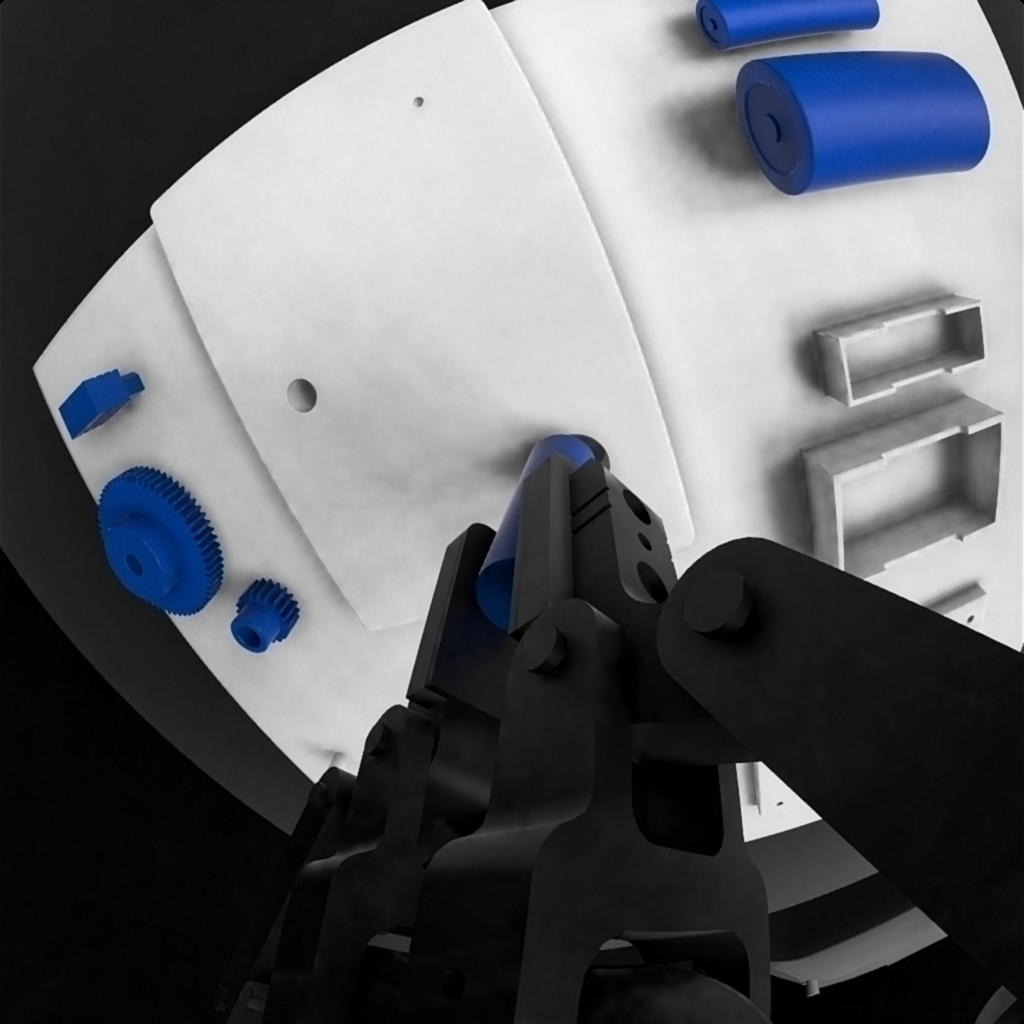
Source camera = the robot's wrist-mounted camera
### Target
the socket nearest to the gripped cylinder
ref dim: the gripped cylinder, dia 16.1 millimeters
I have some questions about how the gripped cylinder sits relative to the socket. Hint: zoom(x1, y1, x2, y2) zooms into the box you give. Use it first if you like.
zoom(490, 370, 640, 520)
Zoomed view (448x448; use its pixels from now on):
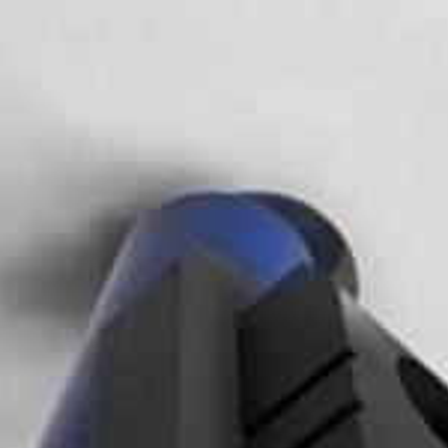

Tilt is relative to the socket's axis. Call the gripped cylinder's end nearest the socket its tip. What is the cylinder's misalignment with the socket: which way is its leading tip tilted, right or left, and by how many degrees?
Right, 6 degrees

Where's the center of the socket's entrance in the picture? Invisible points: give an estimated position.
[254, 290]

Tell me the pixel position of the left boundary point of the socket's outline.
[151, 290]

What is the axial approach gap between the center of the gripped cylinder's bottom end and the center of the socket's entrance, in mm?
3 mm

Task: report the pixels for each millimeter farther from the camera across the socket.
11.3

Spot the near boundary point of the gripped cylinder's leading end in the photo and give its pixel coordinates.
[215, 189]

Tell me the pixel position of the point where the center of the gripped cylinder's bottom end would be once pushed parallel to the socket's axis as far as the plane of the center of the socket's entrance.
[217, 268]

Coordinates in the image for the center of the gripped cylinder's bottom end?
[216, 283]

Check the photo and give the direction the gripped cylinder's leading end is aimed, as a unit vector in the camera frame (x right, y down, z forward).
[0.21, -0.51, 0.84]

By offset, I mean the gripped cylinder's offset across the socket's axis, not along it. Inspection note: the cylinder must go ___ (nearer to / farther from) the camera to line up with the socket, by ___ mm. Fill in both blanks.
Farther from, 2 mm

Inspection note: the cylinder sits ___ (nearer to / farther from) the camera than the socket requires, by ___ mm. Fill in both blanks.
Nearer to, 2 mm

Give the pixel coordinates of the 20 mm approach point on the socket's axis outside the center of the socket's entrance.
[257, 397]

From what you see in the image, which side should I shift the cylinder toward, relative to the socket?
The right

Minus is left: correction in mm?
3 mm

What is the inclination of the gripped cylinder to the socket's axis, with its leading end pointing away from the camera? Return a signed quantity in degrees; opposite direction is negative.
-4

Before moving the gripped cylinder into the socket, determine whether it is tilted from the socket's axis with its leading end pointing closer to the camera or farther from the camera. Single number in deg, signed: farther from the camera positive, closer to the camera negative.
-4

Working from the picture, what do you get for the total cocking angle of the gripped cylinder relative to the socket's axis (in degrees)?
7°
